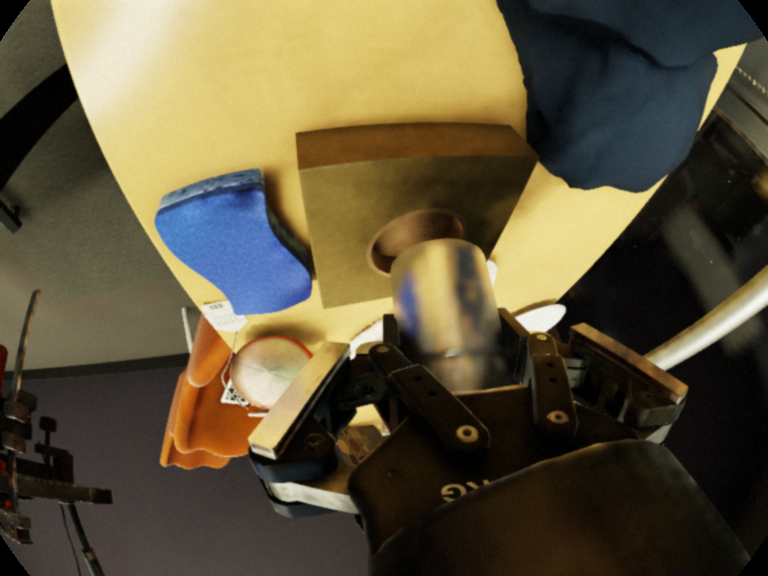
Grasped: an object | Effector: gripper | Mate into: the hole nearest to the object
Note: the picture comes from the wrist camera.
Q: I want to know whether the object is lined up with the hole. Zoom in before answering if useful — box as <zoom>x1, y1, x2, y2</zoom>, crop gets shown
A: <zoom>320, 190, 600, 470</zoom>
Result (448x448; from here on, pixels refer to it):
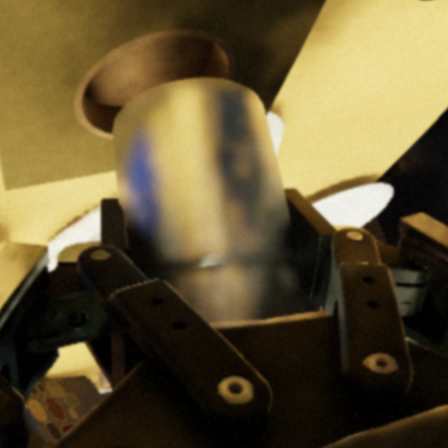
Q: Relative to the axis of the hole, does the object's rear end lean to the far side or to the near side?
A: Far side
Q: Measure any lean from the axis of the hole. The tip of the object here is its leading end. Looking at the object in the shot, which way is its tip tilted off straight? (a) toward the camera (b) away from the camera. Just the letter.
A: a
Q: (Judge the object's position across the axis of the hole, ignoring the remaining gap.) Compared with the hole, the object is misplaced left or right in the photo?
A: Right
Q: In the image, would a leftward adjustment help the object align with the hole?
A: Yes
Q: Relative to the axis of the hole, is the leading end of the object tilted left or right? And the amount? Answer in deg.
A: Right, 11.5°
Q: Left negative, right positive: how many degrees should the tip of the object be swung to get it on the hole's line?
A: -11.5°
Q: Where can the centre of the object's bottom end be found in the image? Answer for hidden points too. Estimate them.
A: (186, 110)
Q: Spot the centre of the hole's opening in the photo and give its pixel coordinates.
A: (157, 90)
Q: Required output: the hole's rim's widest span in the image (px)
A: 154 px
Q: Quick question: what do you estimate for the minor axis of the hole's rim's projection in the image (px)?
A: 89 px
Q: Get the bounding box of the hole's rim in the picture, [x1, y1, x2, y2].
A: [82, 35, 228, 135]
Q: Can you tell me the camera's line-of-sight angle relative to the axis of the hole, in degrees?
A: 55.1°
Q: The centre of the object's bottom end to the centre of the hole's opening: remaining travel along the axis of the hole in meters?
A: 0.0122 m
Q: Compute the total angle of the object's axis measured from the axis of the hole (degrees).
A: 12.6°
